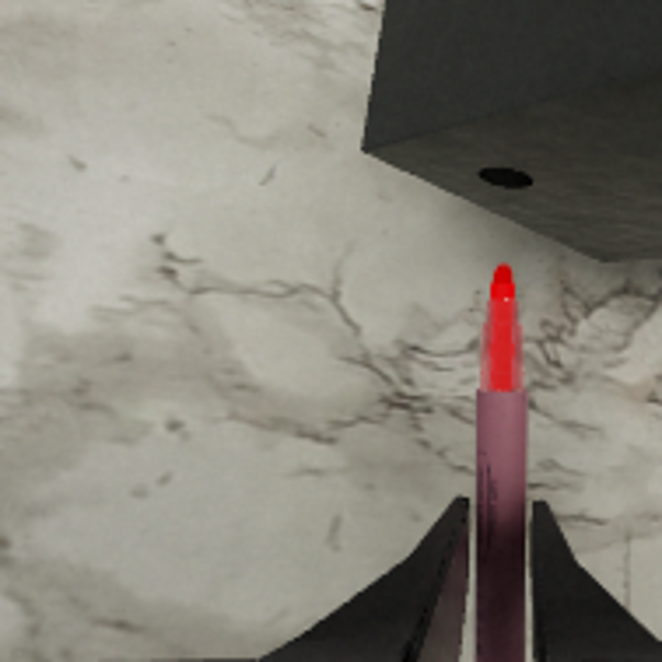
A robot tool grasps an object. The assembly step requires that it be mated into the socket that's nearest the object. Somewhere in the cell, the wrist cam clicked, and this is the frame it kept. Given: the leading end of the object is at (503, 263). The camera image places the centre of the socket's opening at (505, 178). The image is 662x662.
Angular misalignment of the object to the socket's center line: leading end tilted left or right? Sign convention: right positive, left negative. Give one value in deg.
-7

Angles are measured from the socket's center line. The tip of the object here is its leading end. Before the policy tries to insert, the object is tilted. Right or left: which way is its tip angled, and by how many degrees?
Left, 7 degrees

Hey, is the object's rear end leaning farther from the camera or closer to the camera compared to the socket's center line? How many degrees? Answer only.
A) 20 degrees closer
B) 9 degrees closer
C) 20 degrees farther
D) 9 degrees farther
D

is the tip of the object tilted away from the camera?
no
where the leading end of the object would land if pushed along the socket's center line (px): (514, 179)
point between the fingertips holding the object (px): (500, 489)
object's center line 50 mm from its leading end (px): (501, 504)
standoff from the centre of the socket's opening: 18 mm

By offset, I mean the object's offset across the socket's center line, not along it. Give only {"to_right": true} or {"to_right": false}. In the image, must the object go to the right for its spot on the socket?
{"to_right": false}
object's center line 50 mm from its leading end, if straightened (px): (470, 509)
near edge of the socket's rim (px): (506, 167)
